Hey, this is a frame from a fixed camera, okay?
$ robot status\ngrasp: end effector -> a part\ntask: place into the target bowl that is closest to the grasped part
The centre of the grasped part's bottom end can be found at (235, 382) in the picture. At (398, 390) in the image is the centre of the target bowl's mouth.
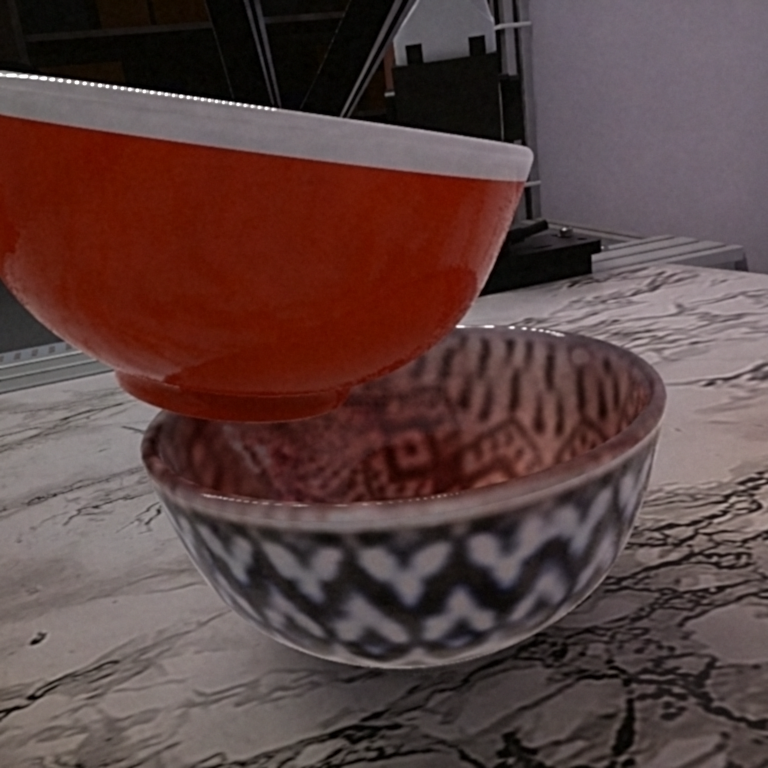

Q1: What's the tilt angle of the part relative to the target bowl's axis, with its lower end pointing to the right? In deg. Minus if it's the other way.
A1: -14
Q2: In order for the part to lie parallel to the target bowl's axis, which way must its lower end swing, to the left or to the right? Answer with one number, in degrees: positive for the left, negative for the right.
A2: -14
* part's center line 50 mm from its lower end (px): (253, 162)
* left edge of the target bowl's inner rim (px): (155, 427)
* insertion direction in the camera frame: [0.12, 0.94, 0.31]
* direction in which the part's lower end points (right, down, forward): [-0.13, 0.95, 0.29]
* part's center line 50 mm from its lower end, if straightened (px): (194, 161)
